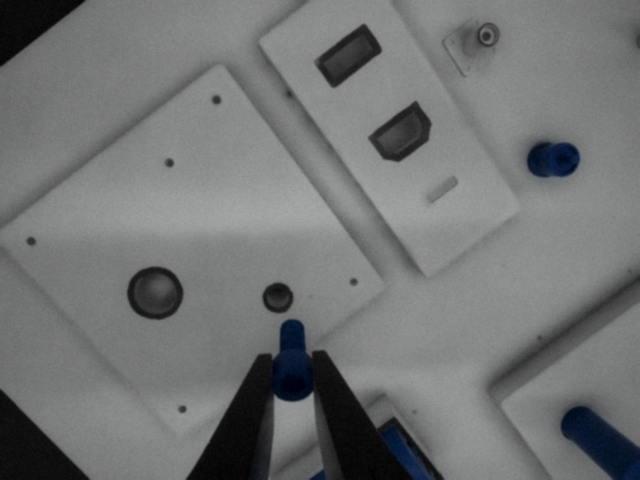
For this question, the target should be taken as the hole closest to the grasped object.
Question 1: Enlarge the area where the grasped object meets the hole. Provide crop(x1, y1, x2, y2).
crop(230, 280, 360, 410)
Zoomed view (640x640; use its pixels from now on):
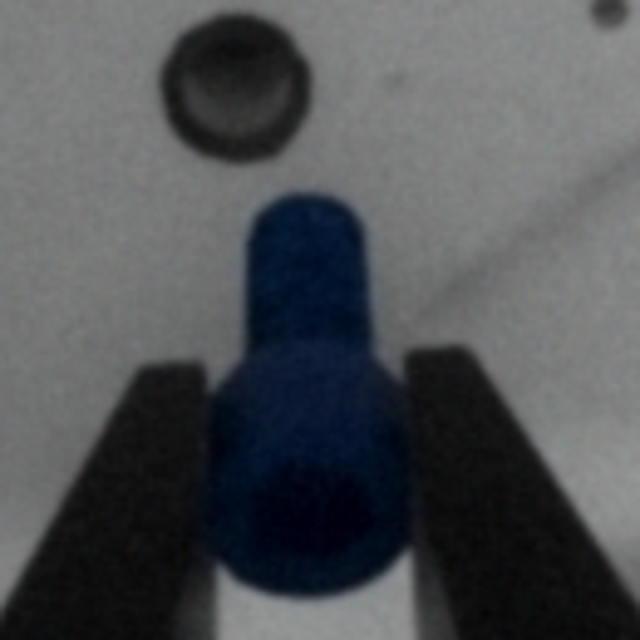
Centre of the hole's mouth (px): [236, 89]
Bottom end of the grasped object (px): [305, 238]
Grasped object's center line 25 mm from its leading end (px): [312, 471]
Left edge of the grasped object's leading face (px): [245, 239]
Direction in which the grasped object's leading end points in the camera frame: [-0.08, -0.37, 0.93]
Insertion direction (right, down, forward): [-0.08, -0.15, 0.98]
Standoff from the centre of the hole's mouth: 31 mm
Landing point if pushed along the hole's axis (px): [298, 107]

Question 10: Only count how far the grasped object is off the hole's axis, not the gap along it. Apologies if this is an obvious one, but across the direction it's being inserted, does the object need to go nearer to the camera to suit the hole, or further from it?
nearer

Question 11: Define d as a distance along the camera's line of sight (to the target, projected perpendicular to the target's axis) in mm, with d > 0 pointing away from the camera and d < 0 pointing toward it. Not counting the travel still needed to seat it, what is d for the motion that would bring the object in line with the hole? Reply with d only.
-2

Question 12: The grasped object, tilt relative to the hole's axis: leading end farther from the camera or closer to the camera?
Closer
